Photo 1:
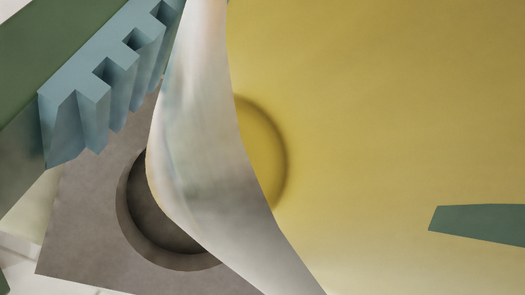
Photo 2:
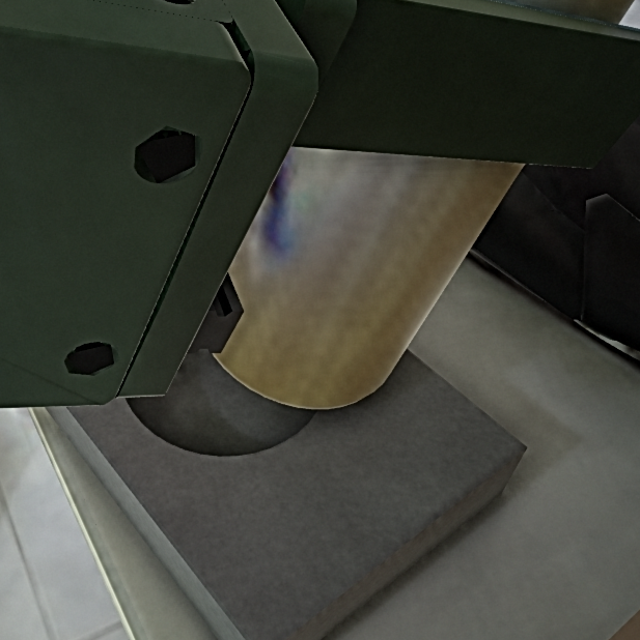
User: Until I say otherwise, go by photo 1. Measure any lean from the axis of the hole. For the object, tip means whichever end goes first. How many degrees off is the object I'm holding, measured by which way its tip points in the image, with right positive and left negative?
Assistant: -11.0°
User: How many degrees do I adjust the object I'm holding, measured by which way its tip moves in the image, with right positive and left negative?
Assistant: 11.0°
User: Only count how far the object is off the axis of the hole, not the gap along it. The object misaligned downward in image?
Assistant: No
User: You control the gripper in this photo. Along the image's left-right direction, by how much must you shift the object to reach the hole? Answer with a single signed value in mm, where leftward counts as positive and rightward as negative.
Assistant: +12.1 mm
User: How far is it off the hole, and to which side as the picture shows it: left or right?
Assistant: 12.1 mm to the right
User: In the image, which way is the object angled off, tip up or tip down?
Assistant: Tip down
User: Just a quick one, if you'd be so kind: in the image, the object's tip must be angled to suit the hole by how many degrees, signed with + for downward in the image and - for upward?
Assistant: -9.2°
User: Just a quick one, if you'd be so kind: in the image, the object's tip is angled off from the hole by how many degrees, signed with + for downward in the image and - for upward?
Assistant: +9.2°
